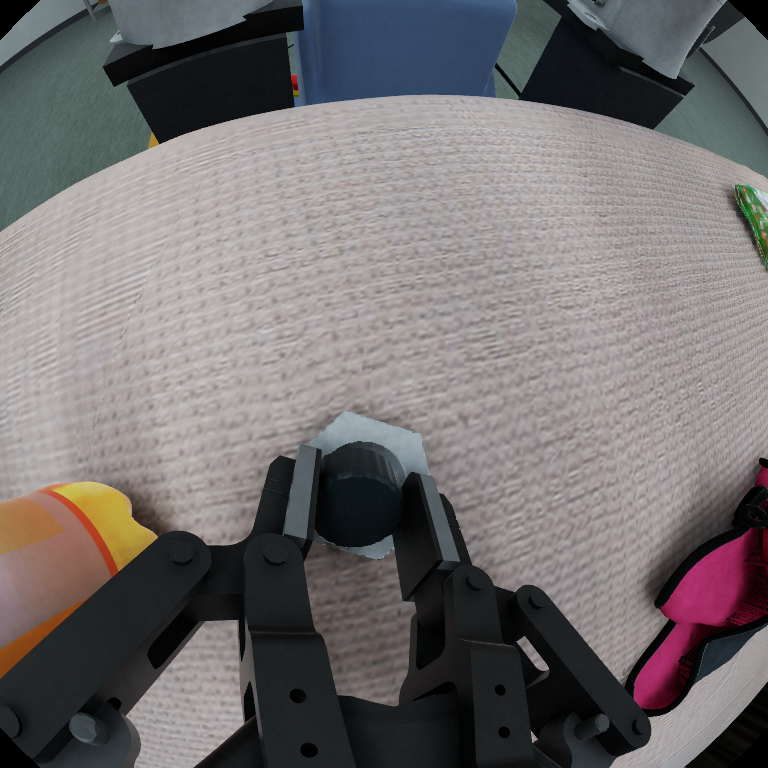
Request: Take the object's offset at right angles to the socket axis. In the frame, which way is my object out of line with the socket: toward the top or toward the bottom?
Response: top
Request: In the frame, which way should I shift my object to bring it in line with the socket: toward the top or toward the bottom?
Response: bottom
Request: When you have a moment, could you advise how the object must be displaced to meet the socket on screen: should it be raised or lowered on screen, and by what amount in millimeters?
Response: Lowered, 2 mm
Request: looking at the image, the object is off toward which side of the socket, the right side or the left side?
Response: the left side
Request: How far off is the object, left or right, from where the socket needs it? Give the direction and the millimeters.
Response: 4 mm left
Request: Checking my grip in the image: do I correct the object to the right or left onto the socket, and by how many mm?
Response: Right, 4 mm
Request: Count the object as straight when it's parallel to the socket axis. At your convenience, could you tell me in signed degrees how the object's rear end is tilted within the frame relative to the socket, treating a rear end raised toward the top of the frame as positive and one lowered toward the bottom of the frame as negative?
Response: -25°
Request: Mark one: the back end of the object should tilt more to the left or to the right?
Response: left
